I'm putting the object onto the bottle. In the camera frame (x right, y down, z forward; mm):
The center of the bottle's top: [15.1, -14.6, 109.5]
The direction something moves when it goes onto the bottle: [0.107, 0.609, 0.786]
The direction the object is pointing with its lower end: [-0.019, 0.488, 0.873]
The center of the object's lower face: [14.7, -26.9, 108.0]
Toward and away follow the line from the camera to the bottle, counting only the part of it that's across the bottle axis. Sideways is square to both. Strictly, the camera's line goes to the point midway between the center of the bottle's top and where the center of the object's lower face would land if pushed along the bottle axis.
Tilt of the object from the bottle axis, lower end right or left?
left
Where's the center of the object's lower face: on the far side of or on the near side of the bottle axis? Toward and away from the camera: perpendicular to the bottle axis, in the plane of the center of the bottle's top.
far side
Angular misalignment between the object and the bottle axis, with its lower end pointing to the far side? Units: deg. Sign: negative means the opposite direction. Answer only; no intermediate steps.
8
